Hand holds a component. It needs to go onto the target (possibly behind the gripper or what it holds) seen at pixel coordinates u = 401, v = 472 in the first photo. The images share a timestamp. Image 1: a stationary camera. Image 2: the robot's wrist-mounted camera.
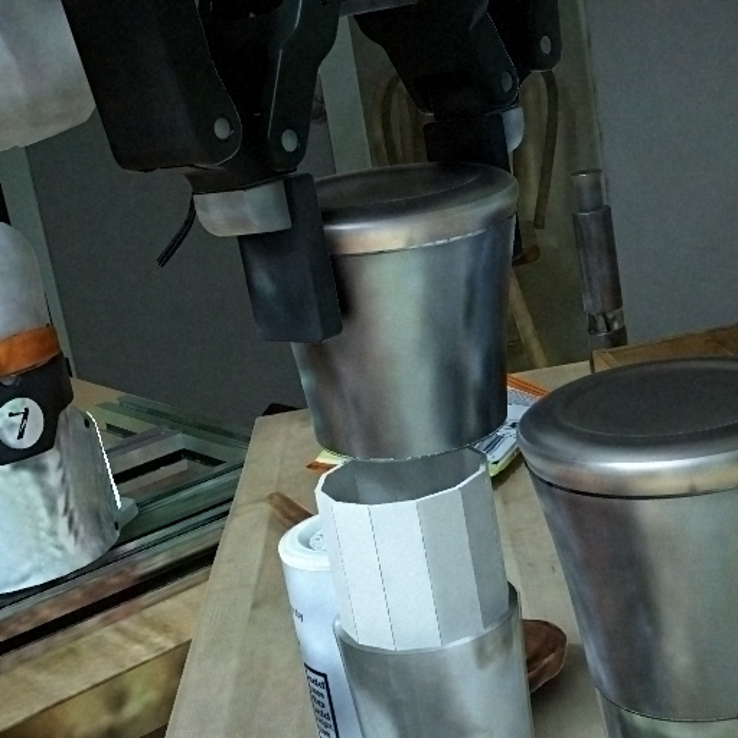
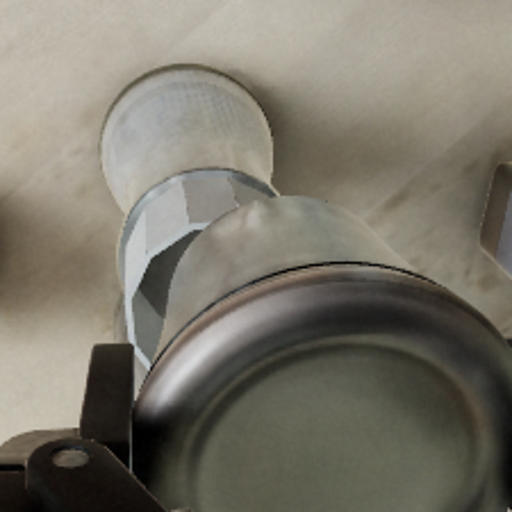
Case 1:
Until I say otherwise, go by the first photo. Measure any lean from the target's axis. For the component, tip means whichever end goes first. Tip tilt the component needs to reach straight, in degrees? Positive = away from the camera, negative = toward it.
-2°

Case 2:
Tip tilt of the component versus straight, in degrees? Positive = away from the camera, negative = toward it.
+2°

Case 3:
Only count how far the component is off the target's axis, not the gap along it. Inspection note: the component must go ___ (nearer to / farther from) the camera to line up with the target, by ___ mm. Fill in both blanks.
Nearer to, 12.1 mm

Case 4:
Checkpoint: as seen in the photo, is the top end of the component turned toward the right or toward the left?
right

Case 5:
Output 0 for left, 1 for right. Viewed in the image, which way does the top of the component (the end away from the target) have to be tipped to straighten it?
0
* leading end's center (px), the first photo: (411,425)
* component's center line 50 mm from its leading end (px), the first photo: (386,231)
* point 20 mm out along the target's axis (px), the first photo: (387,395)
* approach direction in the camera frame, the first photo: [0.18, 0.95, 0.26]
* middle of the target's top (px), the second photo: (223,314)
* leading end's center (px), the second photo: (284,305)
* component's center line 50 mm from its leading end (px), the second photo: (326,438)
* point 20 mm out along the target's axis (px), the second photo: (231,352)
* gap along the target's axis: 7.6 mm
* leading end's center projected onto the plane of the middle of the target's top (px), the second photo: (279,292)
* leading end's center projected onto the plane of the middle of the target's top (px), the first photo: (416,453)
